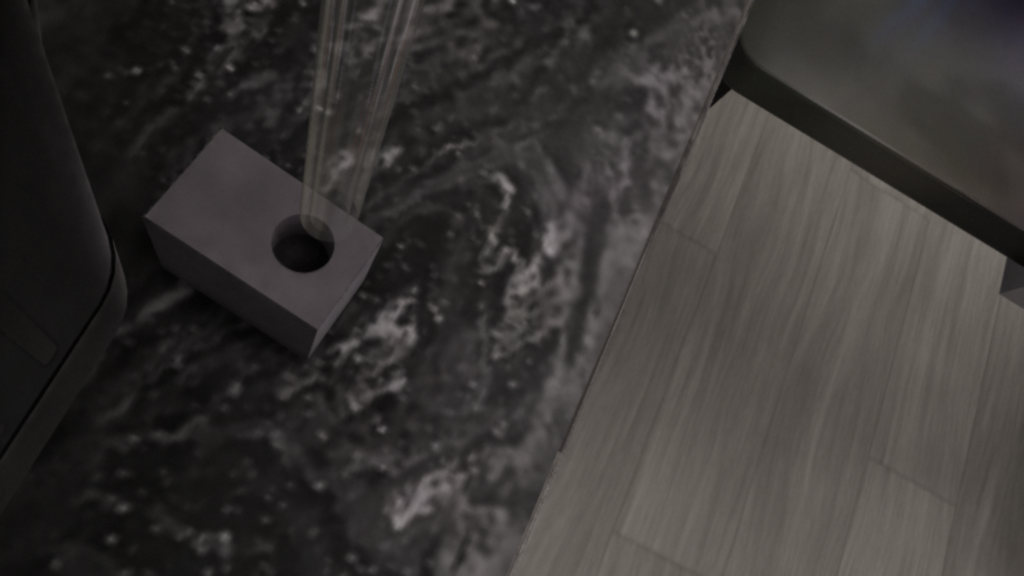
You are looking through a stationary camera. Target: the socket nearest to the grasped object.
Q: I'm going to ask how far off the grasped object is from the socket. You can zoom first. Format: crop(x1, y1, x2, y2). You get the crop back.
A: crop(210, 150, 380, 320)
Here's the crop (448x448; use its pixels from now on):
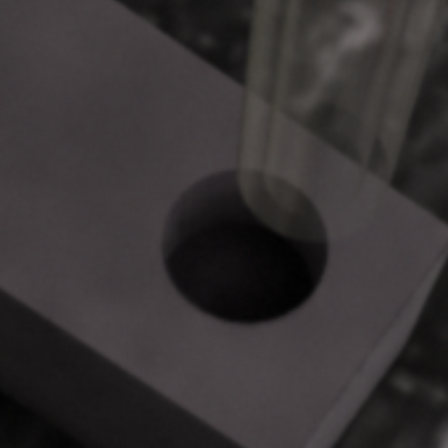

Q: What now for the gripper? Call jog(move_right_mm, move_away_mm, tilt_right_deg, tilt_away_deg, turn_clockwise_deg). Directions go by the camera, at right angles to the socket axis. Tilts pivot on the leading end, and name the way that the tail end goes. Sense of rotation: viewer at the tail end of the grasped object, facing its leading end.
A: jog(-3.4, -2.7, 1, 0, 0)

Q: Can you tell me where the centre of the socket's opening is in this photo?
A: (245, 245)

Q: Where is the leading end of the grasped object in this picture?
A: (313, 171)

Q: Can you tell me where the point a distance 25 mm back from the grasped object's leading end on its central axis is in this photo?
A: (345, 15)

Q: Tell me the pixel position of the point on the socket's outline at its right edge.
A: (327, 262)

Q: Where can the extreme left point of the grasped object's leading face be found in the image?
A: (237, 154)

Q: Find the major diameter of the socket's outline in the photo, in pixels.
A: 167 px

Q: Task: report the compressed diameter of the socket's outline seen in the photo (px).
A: 152 px

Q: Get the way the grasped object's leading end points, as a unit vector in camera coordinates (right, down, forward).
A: [-0.29, 0.26, 0.92]

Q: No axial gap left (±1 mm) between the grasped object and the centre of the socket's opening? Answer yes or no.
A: No

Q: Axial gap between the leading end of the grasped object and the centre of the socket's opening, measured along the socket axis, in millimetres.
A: 10 mm

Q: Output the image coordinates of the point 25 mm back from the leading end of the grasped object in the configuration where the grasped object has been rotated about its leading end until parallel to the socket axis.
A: (351, 17)

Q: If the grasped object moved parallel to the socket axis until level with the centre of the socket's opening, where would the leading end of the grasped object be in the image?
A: (301, 220)
